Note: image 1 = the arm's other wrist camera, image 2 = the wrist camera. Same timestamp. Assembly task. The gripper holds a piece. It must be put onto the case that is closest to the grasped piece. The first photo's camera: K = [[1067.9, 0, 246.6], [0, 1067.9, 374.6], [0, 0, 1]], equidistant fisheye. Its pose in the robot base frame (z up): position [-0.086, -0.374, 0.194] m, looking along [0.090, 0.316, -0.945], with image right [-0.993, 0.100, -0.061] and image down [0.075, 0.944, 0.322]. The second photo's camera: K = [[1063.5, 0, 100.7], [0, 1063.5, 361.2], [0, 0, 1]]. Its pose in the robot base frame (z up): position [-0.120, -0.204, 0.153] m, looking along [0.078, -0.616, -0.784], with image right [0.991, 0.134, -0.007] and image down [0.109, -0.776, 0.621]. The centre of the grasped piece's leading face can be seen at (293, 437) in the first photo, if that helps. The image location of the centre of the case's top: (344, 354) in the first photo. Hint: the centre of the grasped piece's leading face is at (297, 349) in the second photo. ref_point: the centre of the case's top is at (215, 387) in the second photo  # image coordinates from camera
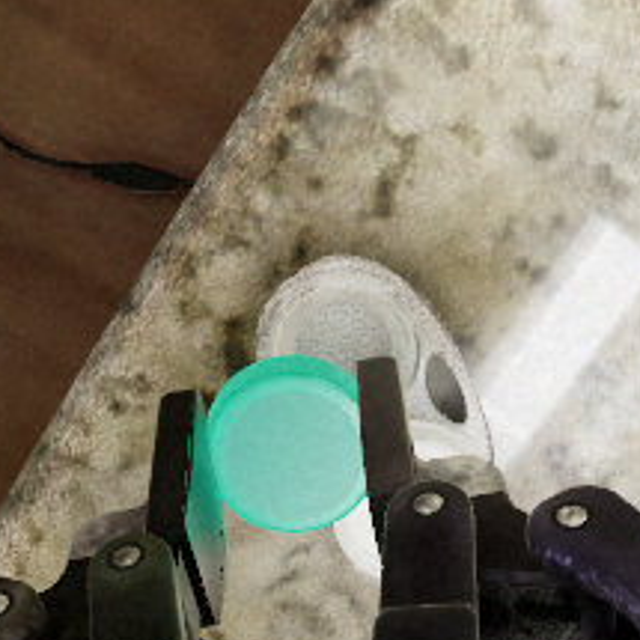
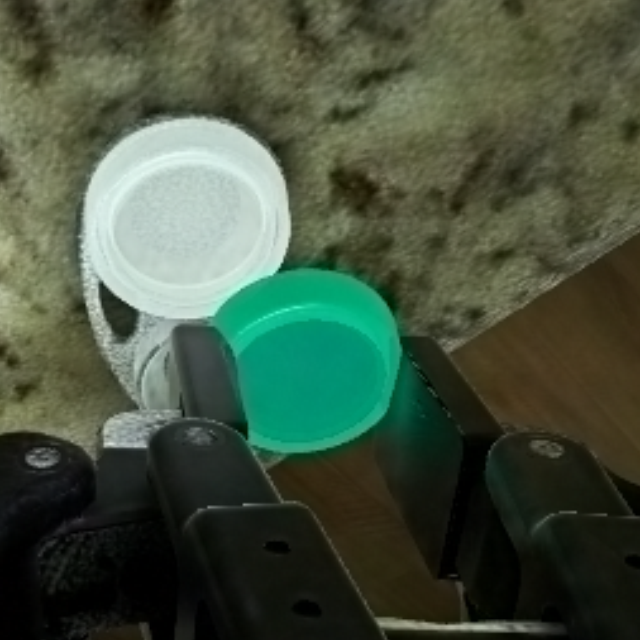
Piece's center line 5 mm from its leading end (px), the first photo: (292, 448)
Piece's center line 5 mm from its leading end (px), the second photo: (302, 369)
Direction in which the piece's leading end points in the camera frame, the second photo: [0.00, -0.62, 0.79]
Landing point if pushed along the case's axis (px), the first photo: (293, 428)
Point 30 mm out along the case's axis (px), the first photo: (349, 415)
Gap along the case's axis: 5 mm
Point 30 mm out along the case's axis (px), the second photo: (231, 517)
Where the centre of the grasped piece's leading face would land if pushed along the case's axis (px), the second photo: (293, 332)

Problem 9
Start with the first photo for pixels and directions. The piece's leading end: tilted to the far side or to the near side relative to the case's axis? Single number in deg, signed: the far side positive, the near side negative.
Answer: 0

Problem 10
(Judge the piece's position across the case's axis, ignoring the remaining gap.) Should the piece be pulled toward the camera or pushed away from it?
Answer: pulled
